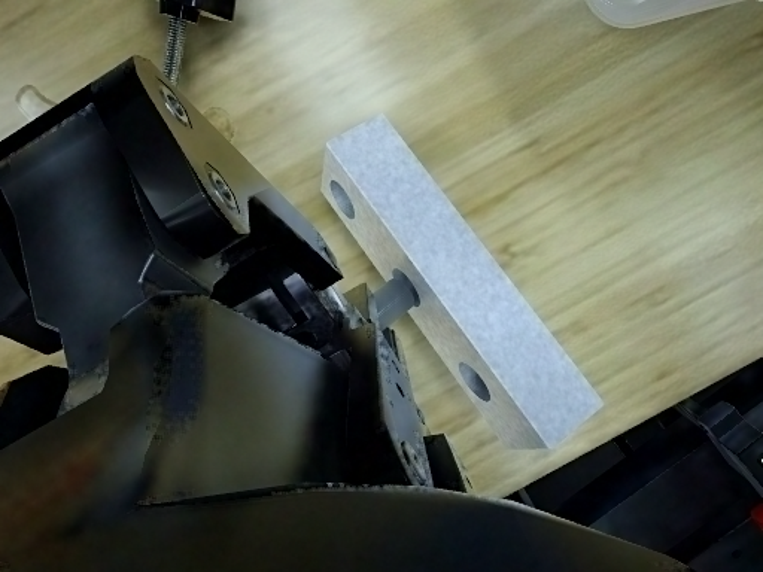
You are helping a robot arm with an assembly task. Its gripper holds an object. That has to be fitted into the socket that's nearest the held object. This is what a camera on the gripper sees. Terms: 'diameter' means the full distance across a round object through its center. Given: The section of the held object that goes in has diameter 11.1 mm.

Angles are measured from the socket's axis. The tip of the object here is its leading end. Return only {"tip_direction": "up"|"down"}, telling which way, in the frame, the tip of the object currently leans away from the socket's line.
{"tip_direction": "up"}

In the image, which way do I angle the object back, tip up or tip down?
Tip down

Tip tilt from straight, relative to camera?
10° away from the camera.

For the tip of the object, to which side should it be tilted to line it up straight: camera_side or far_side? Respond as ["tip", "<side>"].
["tip", "camera_side"]

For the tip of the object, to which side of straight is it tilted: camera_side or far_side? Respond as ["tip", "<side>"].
["tip", "far_side"]
